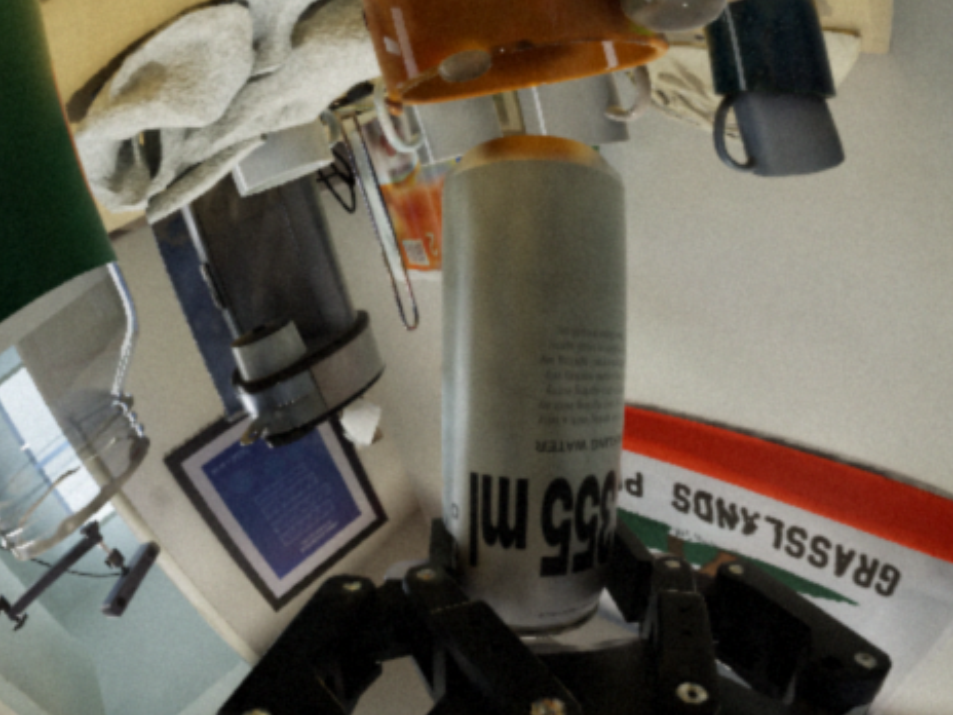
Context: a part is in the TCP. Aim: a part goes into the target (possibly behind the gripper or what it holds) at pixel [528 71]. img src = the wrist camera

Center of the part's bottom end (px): (533, 162)
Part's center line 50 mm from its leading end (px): (534, 309)
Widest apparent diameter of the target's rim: 259 px
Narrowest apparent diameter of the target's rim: 38 px
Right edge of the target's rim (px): (654, 55)
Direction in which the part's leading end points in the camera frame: [0.00, -0.97, -0.25]
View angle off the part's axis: 67°
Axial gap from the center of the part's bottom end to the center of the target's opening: 30 mm
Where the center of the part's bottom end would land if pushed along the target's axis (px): (510, 76)
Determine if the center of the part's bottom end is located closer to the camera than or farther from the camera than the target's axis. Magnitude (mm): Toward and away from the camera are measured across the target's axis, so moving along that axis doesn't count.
Can't tell exactly from this view: somewhere between 10 mm closer and 8 mm farther. A closer look or another angle would help.
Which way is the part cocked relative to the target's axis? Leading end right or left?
Right
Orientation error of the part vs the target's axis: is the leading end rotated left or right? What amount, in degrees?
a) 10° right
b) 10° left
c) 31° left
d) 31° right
a
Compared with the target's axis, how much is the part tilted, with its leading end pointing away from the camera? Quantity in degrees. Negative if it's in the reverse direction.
25
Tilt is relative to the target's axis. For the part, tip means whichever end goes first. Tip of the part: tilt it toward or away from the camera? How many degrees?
Toward, 25°
